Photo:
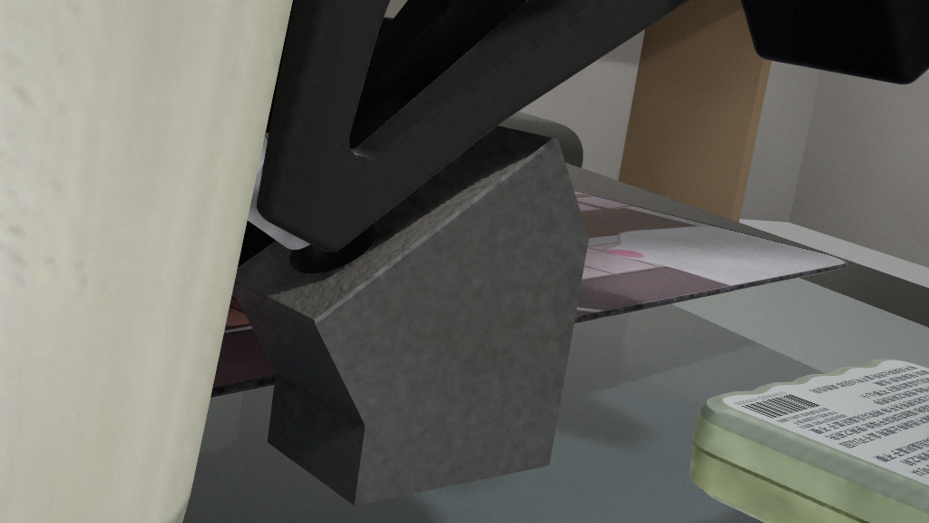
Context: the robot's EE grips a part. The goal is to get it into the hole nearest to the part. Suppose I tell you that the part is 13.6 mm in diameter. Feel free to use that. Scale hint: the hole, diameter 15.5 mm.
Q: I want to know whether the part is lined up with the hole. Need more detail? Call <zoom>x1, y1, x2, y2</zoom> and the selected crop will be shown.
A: <zoom>190, 70, 460, 340</zoom>
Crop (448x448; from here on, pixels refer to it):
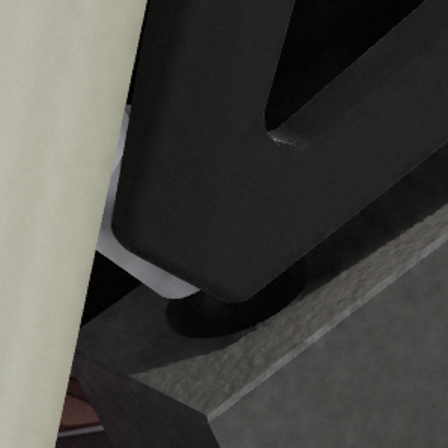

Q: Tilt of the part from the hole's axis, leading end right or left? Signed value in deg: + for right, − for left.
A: 25

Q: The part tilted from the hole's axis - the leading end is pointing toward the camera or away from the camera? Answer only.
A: away

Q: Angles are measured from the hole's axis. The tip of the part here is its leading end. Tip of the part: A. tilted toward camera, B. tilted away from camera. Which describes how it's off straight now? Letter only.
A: B

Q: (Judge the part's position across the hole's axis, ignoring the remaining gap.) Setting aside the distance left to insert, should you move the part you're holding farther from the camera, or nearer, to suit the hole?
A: Farther

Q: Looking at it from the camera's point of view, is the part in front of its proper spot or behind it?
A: front
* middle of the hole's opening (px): (238, 290)
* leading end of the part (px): (200, 236)
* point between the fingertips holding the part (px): (135, 255)
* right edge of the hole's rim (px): (310, 257)
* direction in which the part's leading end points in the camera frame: [0.62, 0.47, 0.63]
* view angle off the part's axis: 59°
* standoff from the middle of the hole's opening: 8 mm
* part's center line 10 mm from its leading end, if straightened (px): (158, 148)
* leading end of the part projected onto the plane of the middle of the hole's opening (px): (230, 302)
